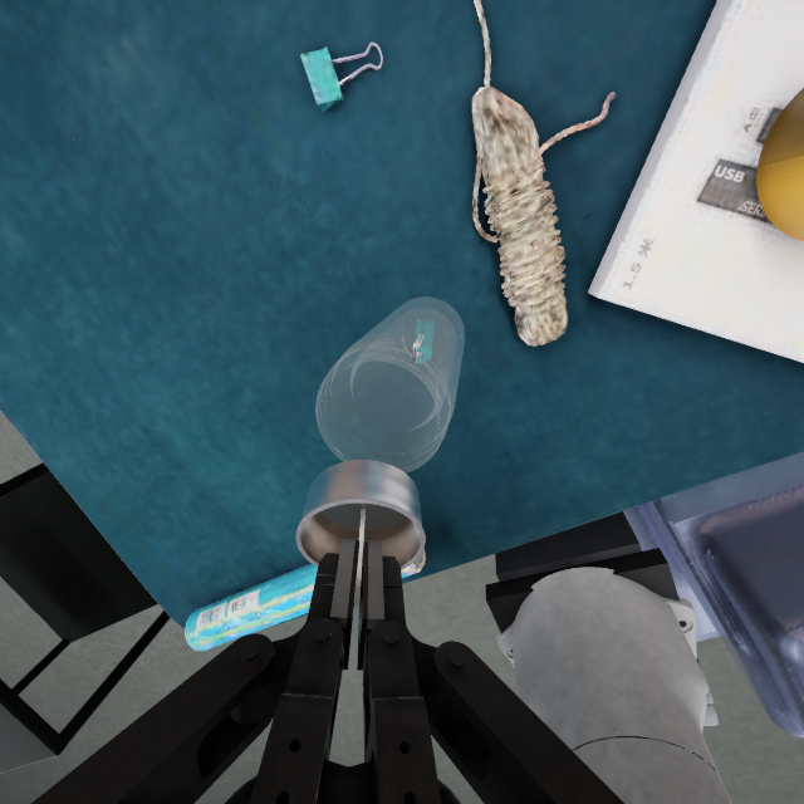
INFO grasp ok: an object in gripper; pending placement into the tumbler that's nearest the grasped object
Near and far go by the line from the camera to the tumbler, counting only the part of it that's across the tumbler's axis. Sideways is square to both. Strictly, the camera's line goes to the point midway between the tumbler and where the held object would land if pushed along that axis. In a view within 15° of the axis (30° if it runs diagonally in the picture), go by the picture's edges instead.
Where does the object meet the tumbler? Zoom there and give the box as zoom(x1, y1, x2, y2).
zoom(210, 280, 560, 630)
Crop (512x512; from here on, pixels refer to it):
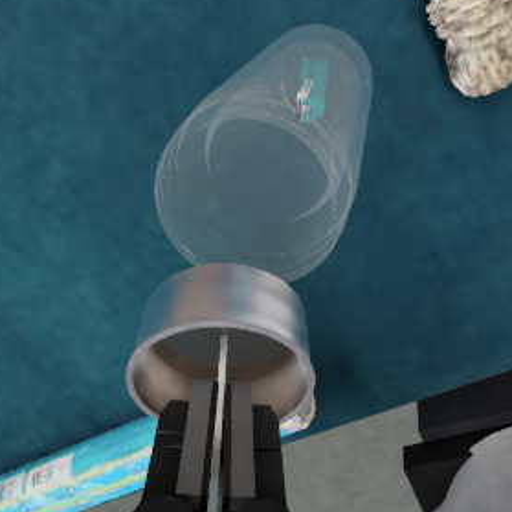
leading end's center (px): [225, 320]
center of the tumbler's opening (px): [247, 202]
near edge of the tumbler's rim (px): [283, 128]
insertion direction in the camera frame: [0.17, -0.35, 0.92]
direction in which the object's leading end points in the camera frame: [-0.02, -0.60, 0.80]
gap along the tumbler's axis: 24 mm
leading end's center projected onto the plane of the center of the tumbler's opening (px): [243, 280]
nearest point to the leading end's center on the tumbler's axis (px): [228, 235]
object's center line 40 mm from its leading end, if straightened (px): [182, 415]
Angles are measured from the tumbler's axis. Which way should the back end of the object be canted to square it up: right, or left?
It should be canted left.
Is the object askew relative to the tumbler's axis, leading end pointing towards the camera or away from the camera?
towards
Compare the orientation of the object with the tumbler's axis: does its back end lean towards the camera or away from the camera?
away
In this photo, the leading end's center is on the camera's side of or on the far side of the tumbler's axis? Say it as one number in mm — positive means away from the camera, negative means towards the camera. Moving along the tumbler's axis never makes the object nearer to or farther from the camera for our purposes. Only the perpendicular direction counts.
26
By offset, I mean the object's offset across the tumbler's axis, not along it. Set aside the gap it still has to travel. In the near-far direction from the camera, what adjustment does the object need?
Move it nearer the camera.
